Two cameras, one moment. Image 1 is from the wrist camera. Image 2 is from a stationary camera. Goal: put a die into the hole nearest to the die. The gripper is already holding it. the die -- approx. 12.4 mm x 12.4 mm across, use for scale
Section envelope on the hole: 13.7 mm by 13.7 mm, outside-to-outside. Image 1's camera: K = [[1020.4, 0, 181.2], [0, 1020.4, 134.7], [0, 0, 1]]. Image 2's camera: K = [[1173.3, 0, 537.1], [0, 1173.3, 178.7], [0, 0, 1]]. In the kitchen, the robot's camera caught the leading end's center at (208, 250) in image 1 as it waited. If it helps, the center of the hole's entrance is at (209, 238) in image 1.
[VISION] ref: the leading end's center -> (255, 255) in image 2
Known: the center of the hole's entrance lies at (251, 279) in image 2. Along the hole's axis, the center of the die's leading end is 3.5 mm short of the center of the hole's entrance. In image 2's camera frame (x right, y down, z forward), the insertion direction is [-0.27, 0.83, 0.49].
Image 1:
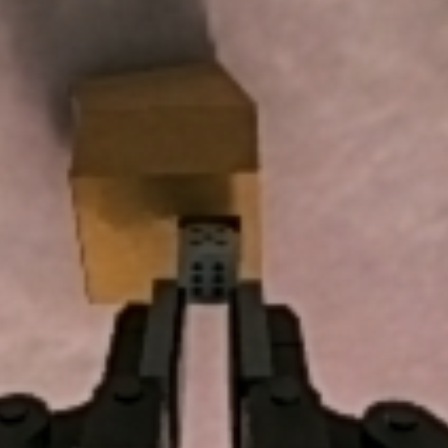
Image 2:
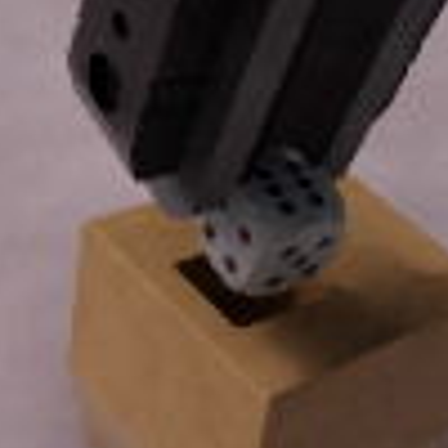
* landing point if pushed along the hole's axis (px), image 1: (208, 239)
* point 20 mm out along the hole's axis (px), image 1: (208, 307)
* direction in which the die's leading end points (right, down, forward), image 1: [0.04, -0.35, 0.94]
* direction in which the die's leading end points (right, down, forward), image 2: [-0.45, 0.66, 0.60]
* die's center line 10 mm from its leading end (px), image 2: (282, 201)
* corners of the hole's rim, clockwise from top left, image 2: (170, 264), (262, 234), (330, 293), (239, 329)
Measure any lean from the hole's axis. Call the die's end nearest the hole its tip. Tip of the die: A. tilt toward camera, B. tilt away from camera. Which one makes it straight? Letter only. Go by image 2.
A
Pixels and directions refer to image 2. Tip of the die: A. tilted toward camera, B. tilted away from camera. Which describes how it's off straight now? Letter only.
B
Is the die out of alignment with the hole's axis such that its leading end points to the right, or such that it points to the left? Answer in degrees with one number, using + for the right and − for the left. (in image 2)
-10
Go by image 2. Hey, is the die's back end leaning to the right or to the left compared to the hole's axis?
right
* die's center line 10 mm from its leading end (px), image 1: (207, 273)
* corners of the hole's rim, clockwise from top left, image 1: (174, 214), (240, 213), (242, 262), (178, 263)
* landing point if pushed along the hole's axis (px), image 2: (251, 278)
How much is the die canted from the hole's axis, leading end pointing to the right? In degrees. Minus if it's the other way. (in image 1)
1
